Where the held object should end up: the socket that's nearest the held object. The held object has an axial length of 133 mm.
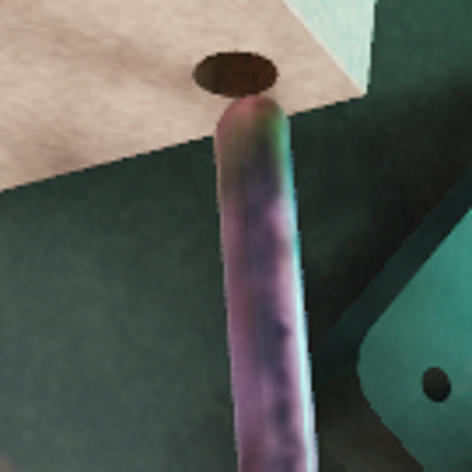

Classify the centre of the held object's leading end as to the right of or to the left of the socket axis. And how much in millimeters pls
2 mm right

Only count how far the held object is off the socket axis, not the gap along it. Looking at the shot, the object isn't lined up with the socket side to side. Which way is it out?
Right

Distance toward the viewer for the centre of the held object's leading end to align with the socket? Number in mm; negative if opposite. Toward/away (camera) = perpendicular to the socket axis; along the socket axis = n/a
4

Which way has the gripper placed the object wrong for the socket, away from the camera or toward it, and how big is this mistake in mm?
Away from the camera, 4 mm.

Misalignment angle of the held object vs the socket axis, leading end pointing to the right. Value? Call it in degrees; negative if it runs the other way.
-9

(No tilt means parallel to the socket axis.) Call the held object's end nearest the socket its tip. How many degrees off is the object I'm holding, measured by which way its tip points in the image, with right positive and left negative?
-9°

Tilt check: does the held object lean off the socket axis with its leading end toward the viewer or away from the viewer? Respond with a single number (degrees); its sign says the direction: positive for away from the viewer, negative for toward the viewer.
4

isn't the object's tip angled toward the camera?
no
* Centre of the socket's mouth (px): (235, 74)
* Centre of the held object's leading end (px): (250, 112)
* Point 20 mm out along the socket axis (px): (220, 226)
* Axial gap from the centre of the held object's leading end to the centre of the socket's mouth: 2 mm
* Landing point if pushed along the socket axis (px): (251, 95)
